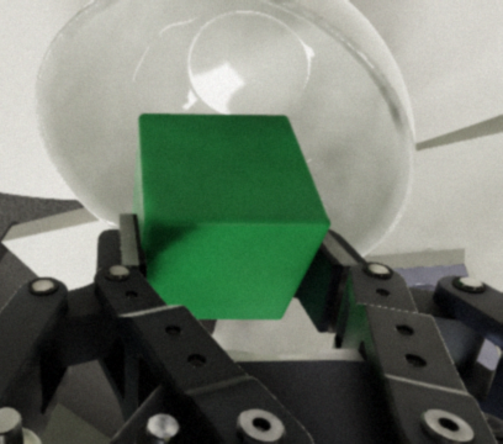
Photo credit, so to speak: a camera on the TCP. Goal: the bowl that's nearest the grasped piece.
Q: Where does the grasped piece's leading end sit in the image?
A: (202, 168)
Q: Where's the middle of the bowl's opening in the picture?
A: (198, 167)
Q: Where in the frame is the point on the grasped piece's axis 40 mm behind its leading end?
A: (217, 253)
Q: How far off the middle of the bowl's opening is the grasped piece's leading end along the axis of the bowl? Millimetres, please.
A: 15 mm
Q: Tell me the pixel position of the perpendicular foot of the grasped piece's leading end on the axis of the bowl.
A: (187, 192)
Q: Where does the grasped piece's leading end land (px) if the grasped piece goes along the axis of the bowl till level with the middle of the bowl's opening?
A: (214, 142)
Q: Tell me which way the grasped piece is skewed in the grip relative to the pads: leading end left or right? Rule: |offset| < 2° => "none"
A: none
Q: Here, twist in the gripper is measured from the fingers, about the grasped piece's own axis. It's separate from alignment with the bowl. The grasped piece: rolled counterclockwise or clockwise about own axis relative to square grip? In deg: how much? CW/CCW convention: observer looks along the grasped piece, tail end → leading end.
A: Clockwise, 1°
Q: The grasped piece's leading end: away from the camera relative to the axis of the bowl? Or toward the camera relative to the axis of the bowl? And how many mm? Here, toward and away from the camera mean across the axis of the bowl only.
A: Toward, 16 mm
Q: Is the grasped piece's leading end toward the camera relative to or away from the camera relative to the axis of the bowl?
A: Toward
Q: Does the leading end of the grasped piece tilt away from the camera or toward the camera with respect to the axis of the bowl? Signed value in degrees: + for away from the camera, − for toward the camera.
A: +10
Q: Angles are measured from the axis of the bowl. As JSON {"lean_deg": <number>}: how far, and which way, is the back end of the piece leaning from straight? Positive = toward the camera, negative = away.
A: {"lean_deg": 10}
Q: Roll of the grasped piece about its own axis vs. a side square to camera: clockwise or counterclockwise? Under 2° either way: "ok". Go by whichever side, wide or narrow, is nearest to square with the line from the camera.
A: Clockwise
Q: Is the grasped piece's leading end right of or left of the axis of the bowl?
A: Right
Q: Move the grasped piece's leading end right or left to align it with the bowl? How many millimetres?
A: Left, 1 mm
